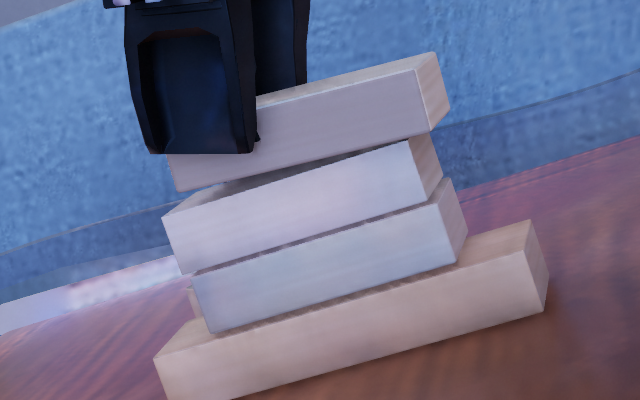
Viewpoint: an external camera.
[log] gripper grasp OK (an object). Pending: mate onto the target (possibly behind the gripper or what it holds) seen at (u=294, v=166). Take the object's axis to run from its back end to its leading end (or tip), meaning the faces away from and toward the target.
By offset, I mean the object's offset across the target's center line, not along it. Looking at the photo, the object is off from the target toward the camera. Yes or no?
Yes
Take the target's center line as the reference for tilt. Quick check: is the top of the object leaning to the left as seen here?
No.
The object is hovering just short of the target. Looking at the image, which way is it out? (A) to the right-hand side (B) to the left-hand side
A
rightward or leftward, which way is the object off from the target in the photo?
rightward
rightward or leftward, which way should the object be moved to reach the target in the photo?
leftward
